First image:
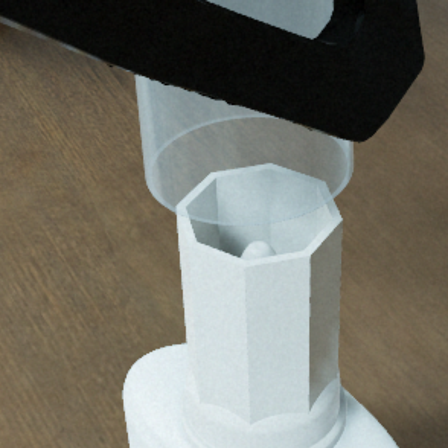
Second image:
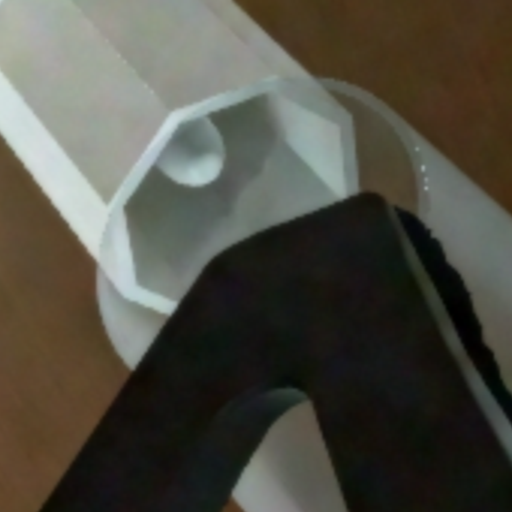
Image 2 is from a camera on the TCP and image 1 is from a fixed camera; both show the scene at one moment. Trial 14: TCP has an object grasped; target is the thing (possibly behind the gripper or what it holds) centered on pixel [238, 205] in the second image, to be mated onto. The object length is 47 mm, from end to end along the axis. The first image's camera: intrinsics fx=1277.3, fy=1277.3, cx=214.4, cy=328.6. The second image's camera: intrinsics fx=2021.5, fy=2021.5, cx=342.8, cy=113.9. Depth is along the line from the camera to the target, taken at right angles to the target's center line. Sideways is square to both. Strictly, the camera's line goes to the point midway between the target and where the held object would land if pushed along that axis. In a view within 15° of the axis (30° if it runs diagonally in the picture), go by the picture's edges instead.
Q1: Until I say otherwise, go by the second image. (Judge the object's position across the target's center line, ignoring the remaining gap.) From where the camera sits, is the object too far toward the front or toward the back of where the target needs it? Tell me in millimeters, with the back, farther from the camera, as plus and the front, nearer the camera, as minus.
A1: -1.5 mm
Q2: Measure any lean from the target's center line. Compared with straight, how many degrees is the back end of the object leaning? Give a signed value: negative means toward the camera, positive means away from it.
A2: -4°
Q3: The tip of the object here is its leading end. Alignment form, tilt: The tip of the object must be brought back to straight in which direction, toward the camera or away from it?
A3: The tip must be brought back 4° toward the camera.
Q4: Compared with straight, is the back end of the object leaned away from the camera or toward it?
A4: Toward the camera
